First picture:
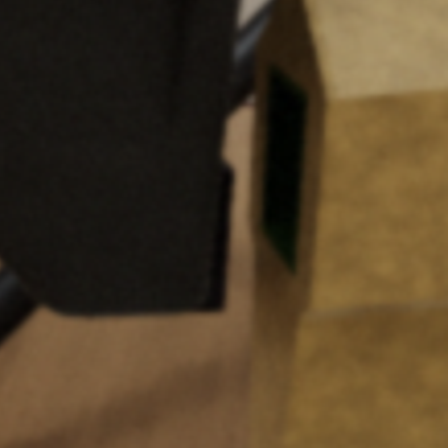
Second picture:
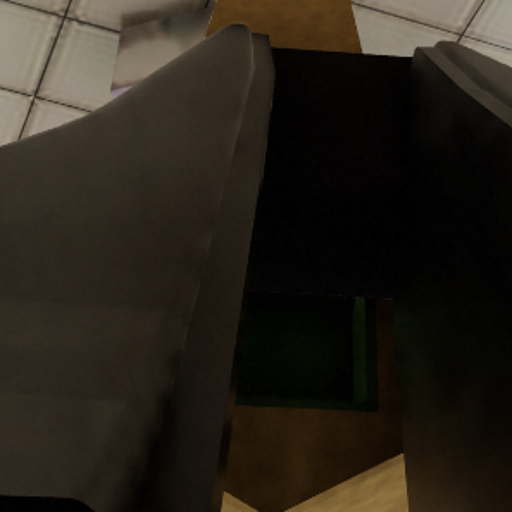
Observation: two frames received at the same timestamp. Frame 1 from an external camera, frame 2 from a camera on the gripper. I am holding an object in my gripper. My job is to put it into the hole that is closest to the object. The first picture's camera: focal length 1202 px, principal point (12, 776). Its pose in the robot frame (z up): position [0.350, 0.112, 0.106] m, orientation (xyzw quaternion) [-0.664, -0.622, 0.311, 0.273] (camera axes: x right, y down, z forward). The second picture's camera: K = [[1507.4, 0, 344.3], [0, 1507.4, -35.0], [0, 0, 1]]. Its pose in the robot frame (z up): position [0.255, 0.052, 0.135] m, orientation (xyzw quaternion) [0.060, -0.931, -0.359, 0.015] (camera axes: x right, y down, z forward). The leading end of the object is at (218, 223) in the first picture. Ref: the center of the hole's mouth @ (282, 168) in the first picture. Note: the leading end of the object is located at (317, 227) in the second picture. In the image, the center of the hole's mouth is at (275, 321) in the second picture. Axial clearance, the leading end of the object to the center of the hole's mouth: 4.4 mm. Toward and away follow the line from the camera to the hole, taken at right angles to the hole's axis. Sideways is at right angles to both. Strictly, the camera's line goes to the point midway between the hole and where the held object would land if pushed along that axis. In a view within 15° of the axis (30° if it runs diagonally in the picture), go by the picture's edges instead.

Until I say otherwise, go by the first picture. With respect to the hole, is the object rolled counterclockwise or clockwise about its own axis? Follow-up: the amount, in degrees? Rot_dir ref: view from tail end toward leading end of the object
0 deg
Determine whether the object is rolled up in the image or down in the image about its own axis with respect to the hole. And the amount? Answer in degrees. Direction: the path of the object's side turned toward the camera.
0 deg
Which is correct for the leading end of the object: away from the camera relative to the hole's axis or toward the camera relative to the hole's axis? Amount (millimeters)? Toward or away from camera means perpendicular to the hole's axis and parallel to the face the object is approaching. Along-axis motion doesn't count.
Away, 3 mm
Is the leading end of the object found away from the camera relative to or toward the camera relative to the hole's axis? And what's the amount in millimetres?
Away, 3 mm
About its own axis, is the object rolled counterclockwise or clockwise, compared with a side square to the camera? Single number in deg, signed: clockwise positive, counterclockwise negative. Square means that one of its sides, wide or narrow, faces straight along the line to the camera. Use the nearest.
+15
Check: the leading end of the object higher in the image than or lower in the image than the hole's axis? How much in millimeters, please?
Lower, 4 mm
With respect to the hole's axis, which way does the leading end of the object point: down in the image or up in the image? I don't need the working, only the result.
Down
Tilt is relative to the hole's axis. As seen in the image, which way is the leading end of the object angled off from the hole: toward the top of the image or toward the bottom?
bottom
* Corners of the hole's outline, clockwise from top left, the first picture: (270, 72), (305, 102), (293, 266), (262, 222)
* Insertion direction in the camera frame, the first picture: [1.00, -0.09, -0.01]
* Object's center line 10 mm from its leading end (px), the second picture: (334, 128)
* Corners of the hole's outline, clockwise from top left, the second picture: (191, 246), (363, 256), (366, 402), (179, 392)
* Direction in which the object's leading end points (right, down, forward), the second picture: [-0.11, 0.71, 0.69]
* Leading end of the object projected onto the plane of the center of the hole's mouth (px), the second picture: (311, 268)
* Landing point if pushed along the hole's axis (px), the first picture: (272, 218)
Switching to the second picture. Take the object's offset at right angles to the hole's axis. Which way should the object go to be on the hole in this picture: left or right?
left
